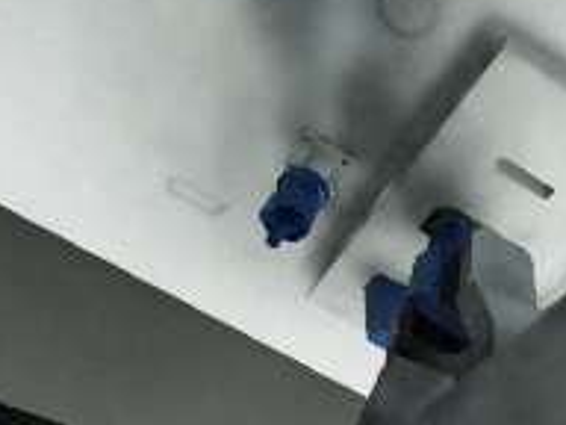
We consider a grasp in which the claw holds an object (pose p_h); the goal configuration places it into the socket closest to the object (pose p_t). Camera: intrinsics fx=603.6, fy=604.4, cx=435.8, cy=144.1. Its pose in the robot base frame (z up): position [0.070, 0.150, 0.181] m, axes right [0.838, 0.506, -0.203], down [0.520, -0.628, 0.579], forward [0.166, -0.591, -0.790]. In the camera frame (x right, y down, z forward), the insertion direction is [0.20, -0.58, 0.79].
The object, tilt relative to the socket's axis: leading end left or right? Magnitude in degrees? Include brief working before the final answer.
Leading end at (462, 240)
10 mm back along its center line: (458, 267)
If it were straight, that would be at (456, 267)
The difference has a component of 2.5 px right
At about 3.77 px/mm, that's 2.5 / 3.77 = 0.7 mm
Its rear end leans asin(0.7 / 10) = 4° that way, so its leading end points left
Final answer: 4° left

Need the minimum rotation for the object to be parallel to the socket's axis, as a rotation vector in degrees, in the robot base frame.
[2, -3, 0]

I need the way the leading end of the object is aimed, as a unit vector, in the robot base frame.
[-0.06, -0.04, -1.00]

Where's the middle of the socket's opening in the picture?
(464, 235)

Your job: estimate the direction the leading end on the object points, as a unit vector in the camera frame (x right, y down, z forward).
[0.14, -0.58, 0.80]

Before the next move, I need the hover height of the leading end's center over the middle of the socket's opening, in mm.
2.2

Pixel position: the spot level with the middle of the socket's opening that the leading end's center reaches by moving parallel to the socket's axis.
(464, 235)
